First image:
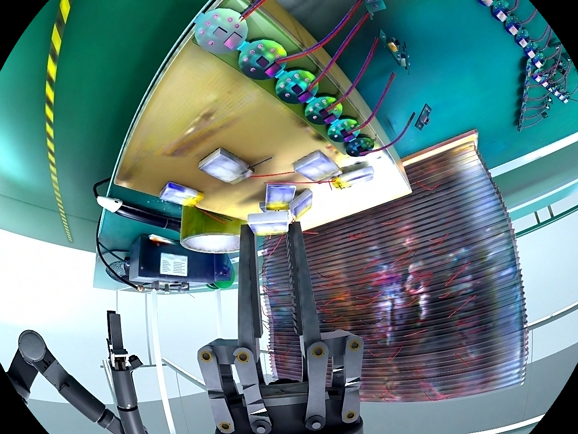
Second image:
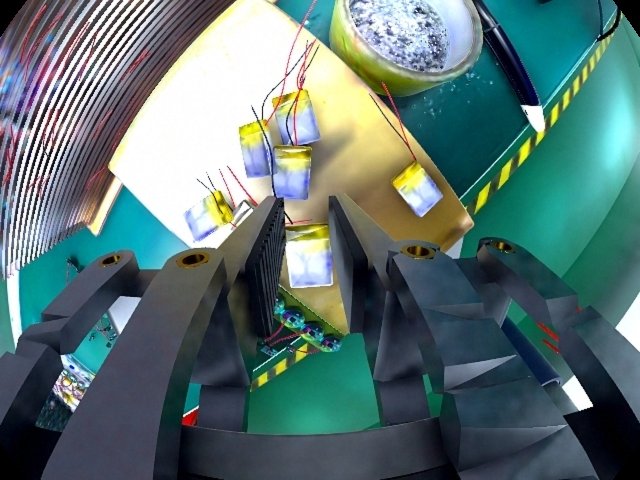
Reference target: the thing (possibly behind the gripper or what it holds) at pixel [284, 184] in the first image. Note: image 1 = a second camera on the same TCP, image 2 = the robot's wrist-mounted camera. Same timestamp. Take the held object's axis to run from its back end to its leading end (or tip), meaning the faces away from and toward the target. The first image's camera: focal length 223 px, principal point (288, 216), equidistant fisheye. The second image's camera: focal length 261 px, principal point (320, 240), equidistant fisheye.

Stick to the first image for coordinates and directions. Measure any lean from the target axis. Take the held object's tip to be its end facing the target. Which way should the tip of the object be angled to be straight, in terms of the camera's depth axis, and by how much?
Away from the camera, 3°
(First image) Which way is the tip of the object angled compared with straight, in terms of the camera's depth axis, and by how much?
Toward the camera, 3°
